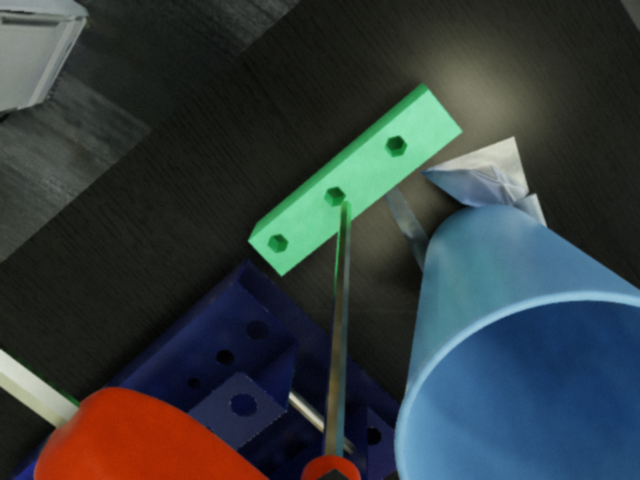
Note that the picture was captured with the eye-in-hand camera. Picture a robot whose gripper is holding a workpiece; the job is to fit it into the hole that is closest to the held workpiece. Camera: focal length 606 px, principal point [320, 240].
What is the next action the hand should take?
Swing the workpiece's back end 5° nearer to the camera, pivoting on its leading end. Move the workpiece 4.8 mm to the left and 1.5 mm further from the camera. Then push it straight in.
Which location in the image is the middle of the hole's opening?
[334, 196]
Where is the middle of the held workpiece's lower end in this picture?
[345, 204]
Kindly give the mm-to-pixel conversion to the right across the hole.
2.4
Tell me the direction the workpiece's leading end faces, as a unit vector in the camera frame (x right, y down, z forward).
[0.09, -0.42, 0.90]
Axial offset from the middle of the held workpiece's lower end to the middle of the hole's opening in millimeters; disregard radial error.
14.3 mm
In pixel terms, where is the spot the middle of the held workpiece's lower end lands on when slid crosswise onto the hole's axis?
[333, 207]
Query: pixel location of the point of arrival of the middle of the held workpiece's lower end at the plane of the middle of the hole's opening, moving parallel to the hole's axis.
[346, 194]
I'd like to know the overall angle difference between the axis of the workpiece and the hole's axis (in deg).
5°
